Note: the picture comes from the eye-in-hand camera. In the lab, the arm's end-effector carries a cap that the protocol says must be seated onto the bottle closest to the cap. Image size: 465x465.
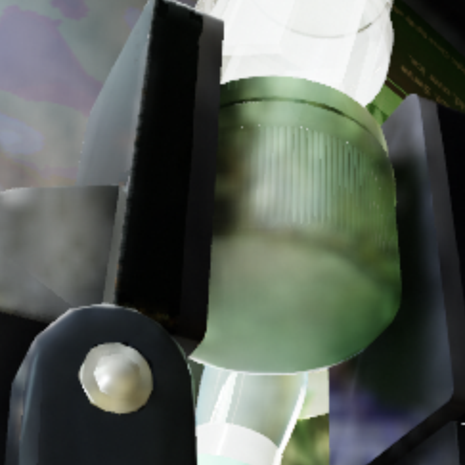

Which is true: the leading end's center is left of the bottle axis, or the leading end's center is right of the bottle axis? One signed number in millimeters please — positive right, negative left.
+2.4
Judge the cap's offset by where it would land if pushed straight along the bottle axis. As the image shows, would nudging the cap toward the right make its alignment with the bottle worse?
Yes
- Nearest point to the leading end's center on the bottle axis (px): (255, 143)
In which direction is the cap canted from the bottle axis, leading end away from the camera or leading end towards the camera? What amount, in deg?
3.7 degrees away
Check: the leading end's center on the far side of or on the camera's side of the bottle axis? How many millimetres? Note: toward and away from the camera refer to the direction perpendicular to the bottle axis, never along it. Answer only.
1.3 mm to the far side
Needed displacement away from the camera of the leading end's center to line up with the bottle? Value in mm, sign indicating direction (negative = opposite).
-1.3
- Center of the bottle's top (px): (267, 110)
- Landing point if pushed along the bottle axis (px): (284, 125)
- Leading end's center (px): (273, 157)
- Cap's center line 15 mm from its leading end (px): (272, 269)
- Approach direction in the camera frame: [0.20, -0.70, 0.69]
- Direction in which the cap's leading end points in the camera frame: [-0.03, -0.71, 0.70]
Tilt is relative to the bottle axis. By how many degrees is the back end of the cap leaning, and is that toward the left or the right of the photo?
12.7°, toward the right.
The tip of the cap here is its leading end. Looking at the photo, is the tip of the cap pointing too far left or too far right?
It's pointing too far left.
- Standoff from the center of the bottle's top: 5.1 mm
